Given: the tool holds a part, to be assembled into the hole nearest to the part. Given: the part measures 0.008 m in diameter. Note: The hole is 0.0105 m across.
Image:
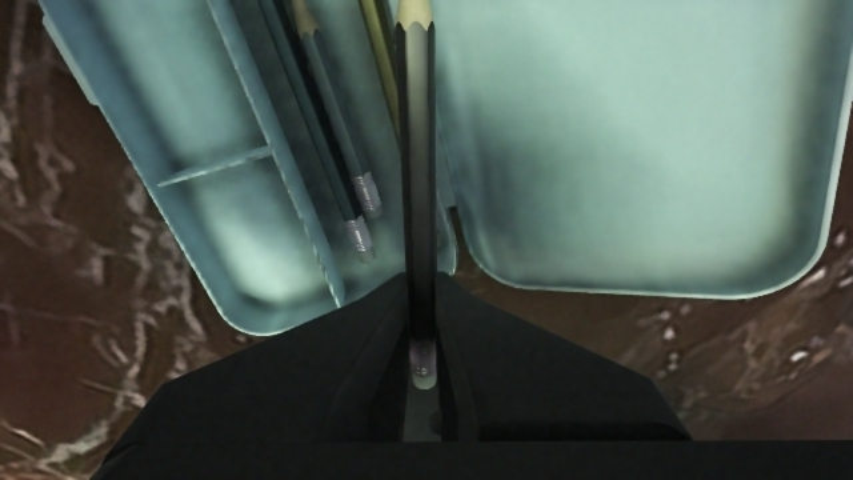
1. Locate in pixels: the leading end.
(424, 381)
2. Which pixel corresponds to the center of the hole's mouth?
(444, 420)
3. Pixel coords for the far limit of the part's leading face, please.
(422, 373)
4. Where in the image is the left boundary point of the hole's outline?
(428, 426)
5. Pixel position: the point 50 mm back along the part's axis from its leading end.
(420, 227)
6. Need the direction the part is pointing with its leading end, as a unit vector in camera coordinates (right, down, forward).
[0.02, 0.89, 0.45]
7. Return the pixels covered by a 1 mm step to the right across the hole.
3.2
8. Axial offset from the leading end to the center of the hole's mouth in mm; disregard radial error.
20 mm
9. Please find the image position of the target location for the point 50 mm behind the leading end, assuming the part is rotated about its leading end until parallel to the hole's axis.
(378, 230)
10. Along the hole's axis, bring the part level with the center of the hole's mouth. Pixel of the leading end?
(439, 428)
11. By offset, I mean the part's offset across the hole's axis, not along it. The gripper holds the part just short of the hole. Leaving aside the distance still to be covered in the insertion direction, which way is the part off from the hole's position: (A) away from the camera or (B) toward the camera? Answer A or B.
B
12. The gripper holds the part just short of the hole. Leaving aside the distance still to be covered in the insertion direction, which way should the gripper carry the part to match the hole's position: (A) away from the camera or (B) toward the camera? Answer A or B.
A
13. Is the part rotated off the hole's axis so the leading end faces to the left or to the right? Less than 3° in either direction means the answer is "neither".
Left
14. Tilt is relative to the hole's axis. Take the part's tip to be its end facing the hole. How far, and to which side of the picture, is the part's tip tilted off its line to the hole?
11° to the left
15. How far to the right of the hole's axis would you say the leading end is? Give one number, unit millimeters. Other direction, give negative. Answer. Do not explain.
-2
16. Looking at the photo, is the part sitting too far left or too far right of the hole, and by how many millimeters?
Too far left, 2 mm
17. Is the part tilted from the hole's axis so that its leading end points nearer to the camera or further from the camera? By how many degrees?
Further, 3°
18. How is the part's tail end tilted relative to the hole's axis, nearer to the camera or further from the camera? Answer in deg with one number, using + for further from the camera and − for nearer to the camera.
-3
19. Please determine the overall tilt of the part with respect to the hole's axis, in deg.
12°
